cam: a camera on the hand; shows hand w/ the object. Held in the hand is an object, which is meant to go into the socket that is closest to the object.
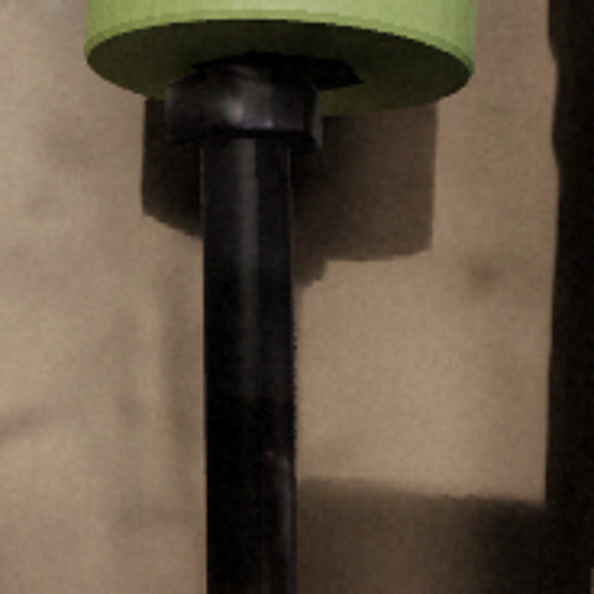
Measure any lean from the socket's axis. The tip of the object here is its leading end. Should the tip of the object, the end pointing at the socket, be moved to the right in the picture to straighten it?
Yes
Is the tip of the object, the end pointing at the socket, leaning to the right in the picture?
No
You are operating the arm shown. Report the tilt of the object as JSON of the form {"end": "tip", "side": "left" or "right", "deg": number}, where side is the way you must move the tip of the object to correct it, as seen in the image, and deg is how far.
{"end": "tip", "side": "right", "deg": 3}
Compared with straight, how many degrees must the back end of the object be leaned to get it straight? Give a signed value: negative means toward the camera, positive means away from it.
+3°
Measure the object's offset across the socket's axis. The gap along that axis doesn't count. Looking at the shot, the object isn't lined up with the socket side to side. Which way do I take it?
Right
